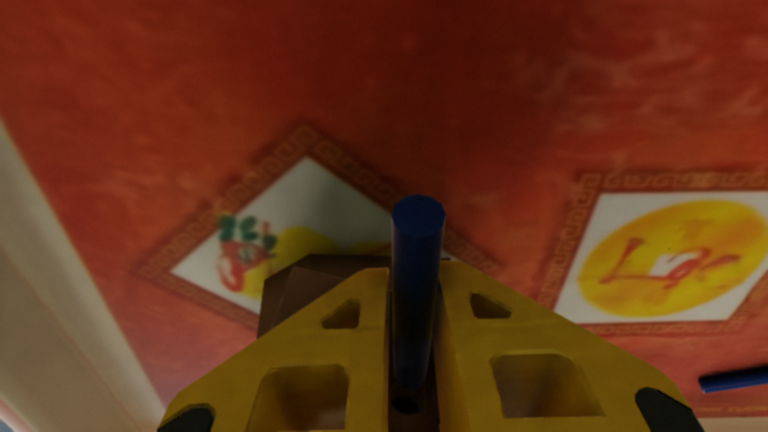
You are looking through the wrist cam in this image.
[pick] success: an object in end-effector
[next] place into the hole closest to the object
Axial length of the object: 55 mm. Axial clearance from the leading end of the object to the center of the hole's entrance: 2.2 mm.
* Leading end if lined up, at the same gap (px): (409, 391)
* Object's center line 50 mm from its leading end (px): (417, 234)
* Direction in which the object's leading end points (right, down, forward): [0.02, 0.59, 0.80]
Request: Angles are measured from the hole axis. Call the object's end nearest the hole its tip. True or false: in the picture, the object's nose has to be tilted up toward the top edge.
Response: True
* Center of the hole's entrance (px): (408, 394)
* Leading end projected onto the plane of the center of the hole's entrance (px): (409, 376)
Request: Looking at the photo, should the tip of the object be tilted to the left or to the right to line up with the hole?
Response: To the left.
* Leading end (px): (410, 374)
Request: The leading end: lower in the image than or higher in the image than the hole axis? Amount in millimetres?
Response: Higher, 4 mm
